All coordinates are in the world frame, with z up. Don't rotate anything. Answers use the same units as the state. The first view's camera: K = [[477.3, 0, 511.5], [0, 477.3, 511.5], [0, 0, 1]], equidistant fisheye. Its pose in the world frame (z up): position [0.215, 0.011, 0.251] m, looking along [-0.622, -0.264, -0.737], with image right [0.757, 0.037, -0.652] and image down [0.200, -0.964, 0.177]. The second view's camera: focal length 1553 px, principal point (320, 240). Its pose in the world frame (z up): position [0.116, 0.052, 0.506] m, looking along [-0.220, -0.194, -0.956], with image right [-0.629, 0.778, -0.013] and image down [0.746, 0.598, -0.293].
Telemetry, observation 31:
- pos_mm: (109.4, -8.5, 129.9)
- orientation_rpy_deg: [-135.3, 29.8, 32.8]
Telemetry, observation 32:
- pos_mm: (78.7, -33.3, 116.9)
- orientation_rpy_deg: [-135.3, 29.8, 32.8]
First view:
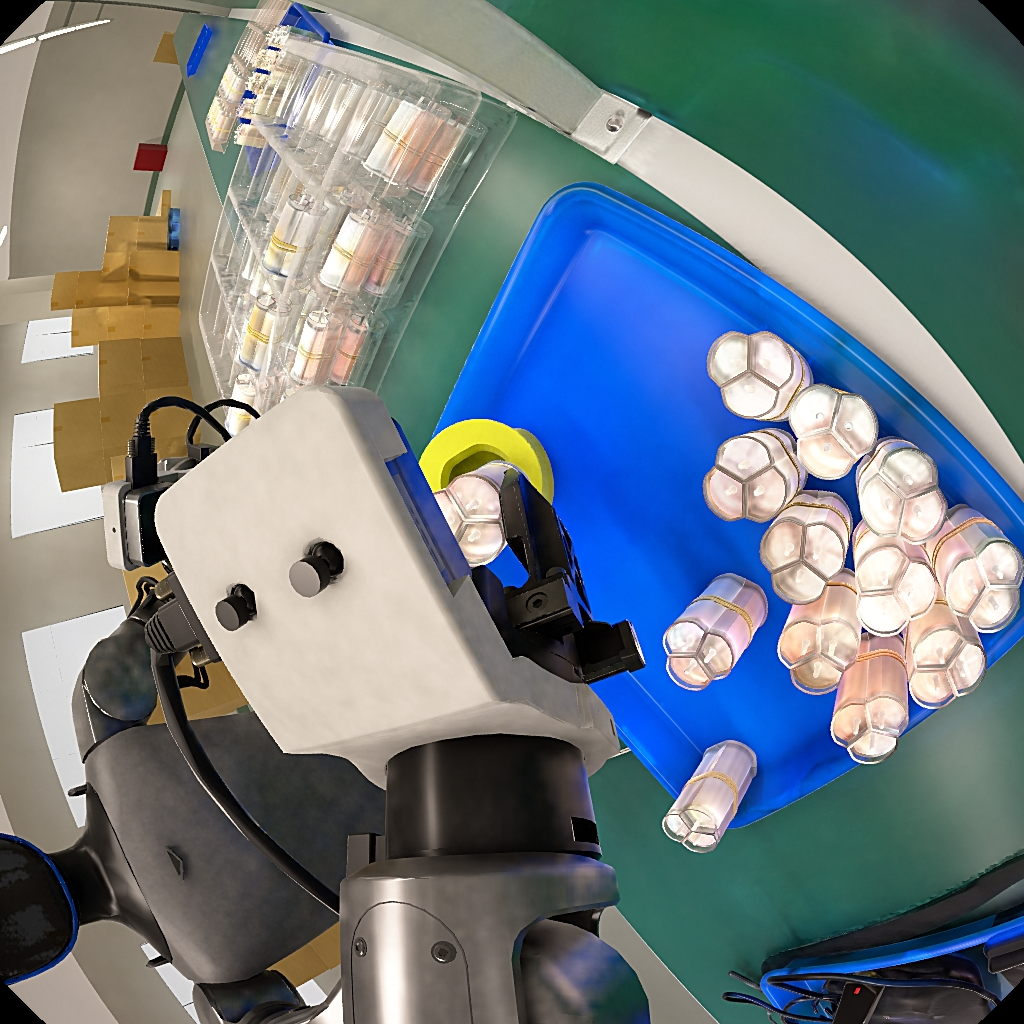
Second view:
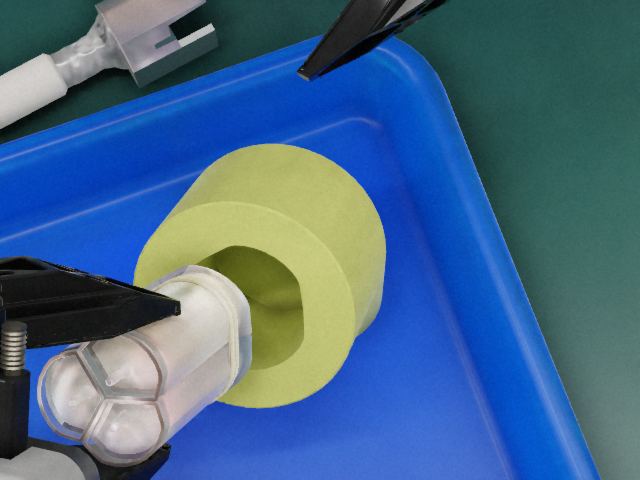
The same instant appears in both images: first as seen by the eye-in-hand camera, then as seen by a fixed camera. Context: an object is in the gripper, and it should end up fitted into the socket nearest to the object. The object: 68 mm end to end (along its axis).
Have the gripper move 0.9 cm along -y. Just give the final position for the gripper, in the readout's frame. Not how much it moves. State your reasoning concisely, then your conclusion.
Now at (78.7, -33.3, 116.9)
Move by (0.0, -9.0, 0.0)
x: 78.7 + 0.0 = 78.7
y: -33.3 - 9.0 = -42.3
z: 116.9 + 0.0 = 116.9
So: (78.7, -42.3, 116.9)
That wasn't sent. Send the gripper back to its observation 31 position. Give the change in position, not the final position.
(30.7, 24.8, 13.0)
